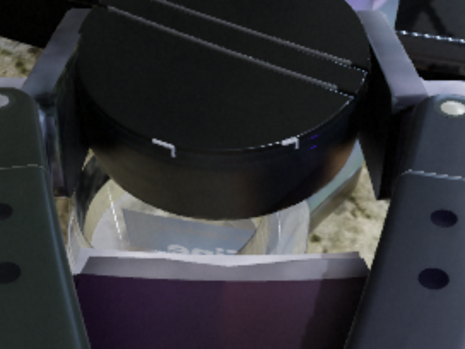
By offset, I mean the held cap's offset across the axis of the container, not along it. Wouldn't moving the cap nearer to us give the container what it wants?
No
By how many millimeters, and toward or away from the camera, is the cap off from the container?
4.6 mm toward the camera.
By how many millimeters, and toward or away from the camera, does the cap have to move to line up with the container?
4.6 mm away from the camera.
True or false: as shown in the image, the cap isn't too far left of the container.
True
